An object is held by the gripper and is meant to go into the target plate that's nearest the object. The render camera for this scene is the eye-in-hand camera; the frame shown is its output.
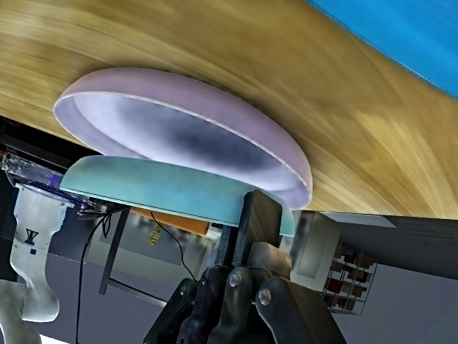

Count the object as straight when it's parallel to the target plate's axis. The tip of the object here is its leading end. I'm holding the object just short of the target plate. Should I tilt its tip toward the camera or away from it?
Away from the camera.
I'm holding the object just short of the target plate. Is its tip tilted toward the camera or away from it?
Toward the camera.
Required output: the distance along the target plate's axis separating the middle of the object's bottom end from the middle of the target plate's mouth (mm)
17.6 mm
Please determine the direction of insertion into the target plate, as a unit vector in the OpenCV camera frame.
[0.32, -0.94, 0.09]
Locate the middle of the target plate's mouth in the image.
(177,166)
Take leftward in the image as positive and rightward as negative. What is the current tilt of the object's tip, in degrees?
8°
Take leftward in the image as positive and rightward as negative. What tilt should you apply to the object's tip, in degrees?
-8°
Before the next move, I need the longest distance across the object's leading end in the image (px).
212 px
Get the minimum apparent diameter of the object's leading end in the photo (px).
27 px
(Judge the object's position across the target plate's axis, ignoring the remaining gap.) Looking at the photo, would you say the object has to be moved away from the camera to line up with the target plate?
Yes
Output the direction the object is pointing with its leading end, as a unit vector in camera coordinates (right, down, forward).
[0.20, -0.98, 0.03]
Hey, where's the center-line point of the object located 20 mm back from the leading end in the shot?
(177,208)
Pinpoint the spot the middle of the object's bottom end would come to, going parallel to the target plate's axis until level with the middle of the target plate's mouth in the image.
(190,163)
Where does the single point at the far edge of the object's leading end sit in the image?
(177,190)
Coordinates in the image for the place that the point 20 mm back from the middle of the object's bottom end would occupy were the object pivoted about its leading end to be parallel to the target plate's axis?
(174,207)
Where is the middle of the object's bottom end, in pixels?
(182,183)
